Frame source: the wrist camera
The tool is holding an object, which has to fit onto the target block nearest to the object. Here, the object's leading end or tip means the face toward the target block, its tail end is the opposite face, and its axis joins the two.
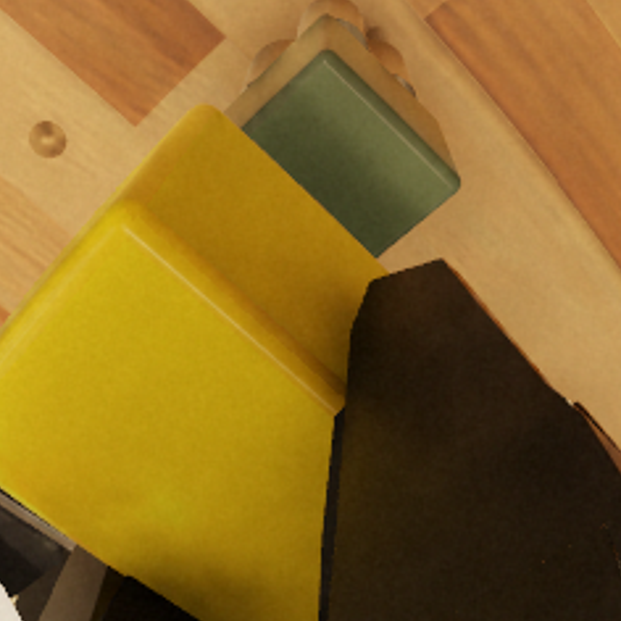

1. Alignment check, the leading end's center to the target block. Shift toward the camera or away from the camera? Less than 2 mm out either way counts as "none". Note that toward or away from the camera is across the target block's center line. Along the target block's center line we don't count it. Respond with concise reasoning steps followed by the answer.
Leading end at (322, 374), target block at (325, 186)
Gap along the axis ≈ 32.4 mm
Pushed straight on, it lands at (323, 241)
Its miss has a component of 54.8 px away from the camera
Scale that way ≈ 6.29 px/mm
Offset = 54.8 / 6.29 = 8.7 mm
Final answer: toward
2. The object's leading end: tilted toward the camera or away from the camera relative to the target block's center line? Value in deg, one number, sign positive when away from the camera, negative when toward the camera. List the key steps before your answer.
If it were straight, the object would be seen about 37° from end-on
It's seen about 34° from end-on
Its tail end leans 37 - 34 = 3° toward the camera, so its leading end points away from the camera
Final answer: +3
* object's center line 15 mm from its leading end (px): (312, 460)
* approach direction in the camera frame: [0.04, -0.61, 0.79]
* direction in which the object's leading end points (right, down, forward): [0.10, -0.56, 0.82]
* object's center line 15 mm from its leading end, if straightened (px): (320, 467)
